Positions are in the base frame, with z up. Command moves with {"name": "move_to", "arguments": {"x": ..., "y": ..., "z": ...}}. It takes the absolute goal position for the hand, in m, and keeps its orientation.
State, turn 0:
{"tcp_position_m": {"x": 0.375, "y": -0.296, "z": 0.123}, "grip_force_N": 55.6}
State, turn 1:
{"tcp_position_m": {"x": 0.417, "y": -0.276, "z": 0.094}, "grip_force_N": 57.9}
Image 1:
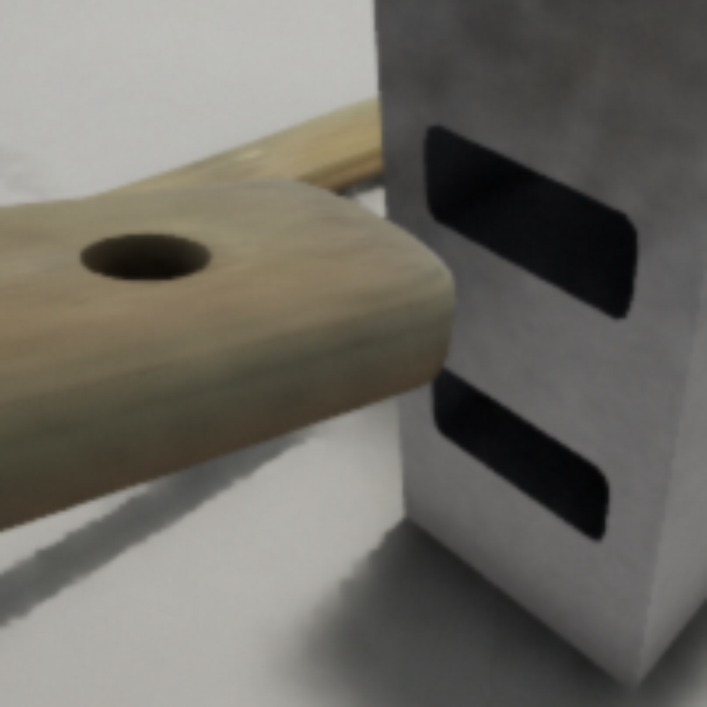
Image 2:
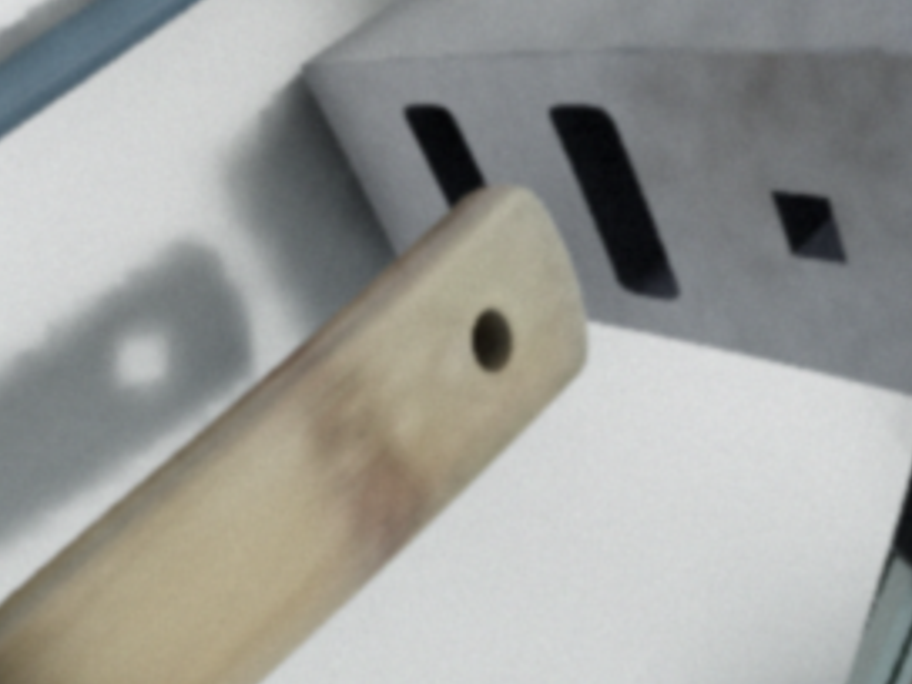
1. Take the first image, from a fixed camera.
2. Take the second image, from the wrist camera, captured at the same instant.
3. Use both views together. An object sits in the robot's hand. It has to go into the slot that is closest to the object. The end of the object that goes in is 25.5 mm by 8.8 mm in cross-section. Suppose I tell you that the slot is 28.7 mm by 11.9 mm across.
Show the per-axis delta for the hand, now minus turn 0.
{"x": 0.042, "y": 0.020, "z": -0.029}

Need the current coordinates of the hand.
{"x": 0.417, "y": -0.276, "z": 0.094}
